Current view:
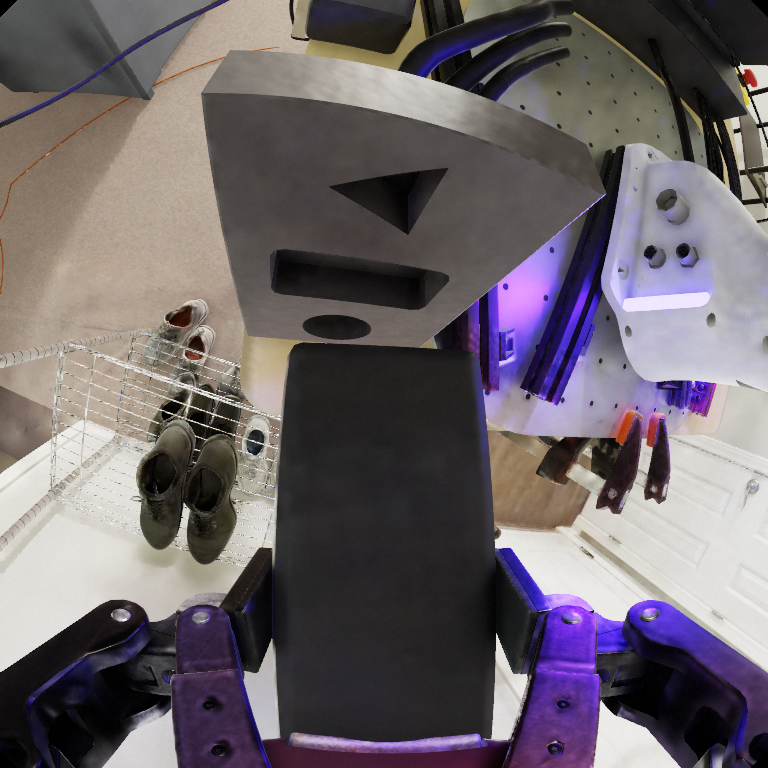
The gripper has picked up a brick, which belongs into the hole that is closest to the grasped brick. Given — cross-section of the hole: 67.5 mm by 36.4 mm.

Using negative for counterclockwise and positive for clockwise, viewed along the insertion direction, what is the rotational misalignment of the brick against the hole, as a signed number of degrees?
-9°

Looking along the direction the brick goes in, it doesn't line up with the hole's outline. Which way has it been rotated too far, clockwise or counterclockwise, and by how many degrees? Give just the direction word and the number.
counterclockwise 9

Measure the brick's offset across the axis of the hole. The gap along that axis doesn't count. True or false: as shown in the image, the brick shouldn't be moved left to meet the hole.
False

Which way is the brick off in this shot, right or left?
It's off to the right.

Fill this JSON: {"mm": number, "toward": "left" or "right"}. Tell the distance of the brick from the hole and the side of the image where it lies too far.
{"mm": 11.1, "toward": "right"}

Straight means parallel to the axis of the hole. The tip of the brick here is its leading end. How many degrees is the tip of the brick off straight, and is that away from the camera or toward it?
11°, away from the camera

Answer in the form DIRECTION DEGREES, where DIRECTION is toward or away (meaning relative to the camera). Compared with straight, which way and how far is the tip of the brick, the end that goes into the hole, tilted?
away 11

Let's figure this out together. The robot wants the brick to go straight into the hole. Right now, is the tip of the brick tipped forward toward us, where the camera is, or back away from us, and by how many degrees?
Back away from us, 11 degrees.
